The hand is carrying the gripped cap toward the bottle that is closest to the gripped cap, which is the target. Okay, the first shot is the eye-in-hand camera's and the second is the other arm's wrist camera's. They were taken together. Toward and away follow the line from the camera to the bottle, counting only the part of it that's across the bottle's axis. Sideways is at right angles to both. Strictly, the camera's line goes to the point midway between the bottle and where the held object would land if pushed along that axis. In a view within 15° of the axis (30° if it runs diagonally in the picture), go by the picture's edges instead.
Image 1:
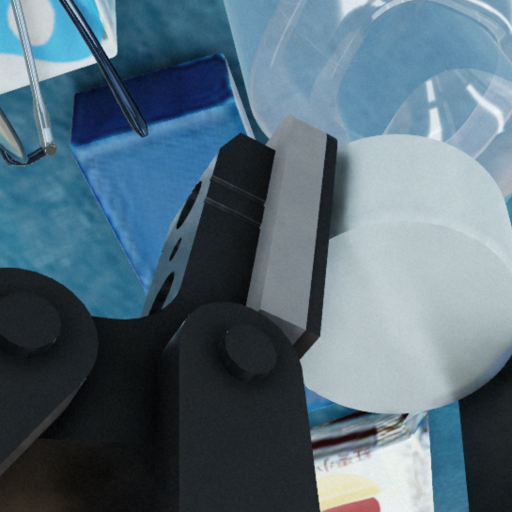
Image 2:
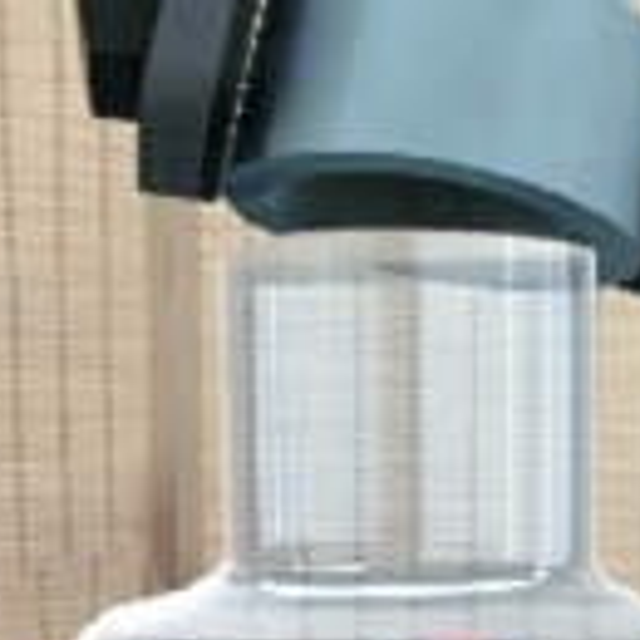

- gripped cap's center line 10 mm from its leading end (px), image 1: [394, 282]
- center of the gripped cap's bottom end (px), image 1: [392, 236]
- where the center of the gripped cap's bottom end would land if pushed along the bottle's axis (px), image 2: [432, 284]
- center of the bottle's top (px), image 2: [401, 258]
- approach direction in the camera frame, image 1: [-0.22, -0.54, 0.81]
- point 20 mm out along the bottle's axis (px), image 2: [398, 0]
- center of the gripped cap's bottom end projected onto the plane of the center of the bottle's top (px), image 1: [383, 216]
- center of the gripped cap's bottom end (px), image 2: [431, 227]
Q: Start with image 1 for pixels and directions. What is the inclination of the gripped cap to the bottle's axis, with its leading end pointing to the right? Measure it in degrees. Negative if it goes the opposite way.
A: 11.1
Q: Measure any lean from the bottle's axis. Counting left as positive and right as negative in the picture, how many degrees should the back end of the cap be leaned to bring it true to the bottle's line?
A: -11.1°
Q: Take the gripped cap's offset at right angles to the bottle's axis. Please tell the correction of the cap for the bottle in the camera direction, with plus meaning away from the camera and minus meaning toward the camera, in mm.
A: -4 mm
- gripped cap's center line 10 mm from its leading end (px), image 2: [455, 118]
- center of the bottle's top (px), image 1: [459, 154]
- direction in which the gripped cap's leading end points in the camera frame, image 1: [0.01, -0.53, 0.85]
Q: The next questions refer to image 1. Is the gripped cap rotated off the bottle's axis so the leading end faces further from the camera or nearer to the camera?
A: further
